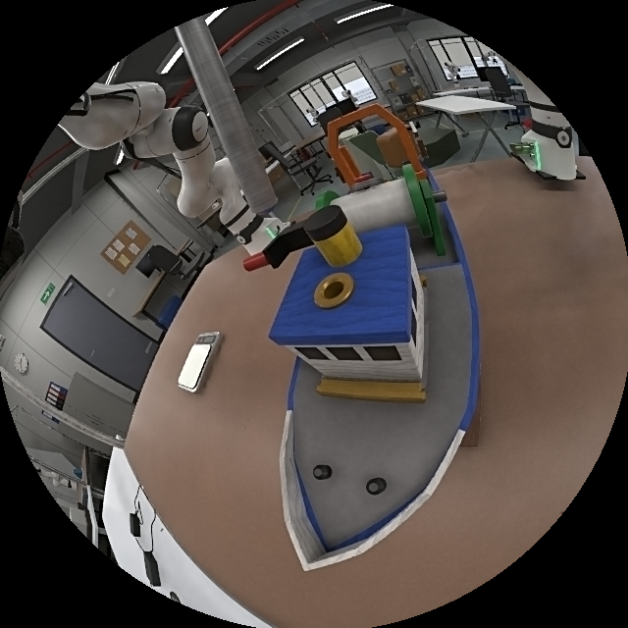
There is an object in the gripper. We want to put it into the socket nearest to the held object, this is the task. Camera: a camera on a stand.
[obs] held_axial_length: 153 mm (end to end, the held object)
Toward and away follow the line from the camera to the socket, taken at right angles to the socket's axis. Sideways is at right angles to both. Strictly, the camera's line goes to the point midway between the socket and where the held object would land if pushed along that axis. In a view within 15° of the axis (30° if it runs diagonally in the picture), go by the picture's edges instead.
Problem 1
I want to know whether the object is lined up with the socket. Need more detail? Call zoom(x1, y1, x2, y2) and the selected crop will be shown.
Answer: zoom(160, 70, 430, 340)
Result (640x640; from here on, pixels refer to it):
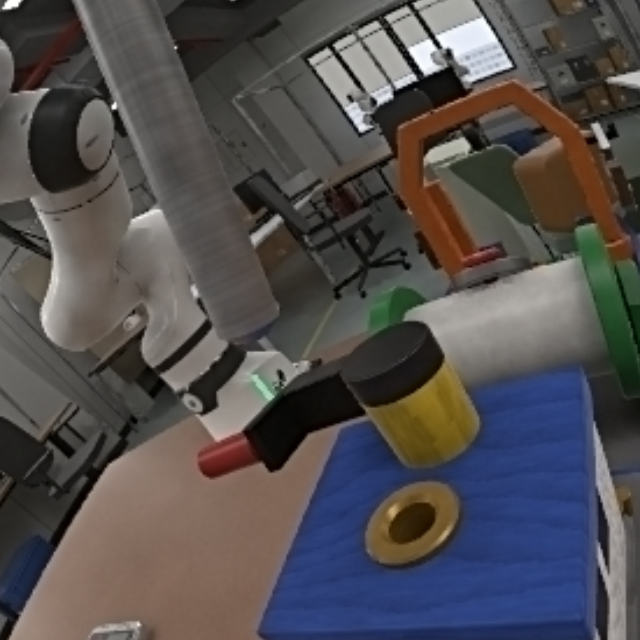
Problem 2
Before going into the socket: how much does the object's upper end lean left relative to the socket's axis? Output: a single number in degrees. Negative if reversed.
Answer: -15
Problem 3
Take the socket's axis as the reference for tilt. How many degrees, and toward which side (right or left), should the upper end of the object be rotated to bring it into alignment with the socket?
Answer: 15° to the left
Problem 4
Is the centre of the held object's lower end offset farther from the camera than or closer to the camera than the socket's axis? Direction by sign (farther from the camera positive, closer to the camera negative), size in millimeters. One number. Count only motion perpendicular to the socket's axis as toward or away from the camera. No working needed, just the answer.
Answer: 1
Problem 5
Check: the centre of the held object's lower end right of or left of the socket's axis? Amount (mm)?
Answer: left, 1 mm
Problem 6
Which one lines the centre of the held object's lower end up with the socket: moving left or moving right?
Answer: right
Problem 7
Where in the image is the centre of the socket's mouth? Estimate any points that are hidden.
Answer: (409, 518)
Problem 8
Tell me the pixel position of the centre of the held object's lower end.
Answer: (253, 336)
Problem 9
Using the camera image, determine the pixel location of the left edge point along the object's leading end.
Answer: (226, 349)
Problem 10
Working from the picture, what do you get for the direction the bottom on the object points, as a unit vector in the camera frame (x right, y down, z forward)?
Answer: [0.26, 0.64, 0.72]
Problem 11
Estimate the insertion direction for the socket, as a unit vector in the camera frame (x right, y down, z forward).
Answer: [0.51, 0.55, 0.66]
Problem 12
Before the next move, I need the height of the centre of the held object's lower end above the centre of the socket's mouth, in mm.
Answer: 37 mm
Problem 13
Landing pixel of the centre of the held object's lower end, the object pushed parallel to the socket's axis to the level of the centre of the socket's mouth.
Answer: (400, 522)
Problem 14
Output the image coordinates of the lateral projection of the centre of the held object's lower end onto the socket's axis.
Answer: (263, 330)
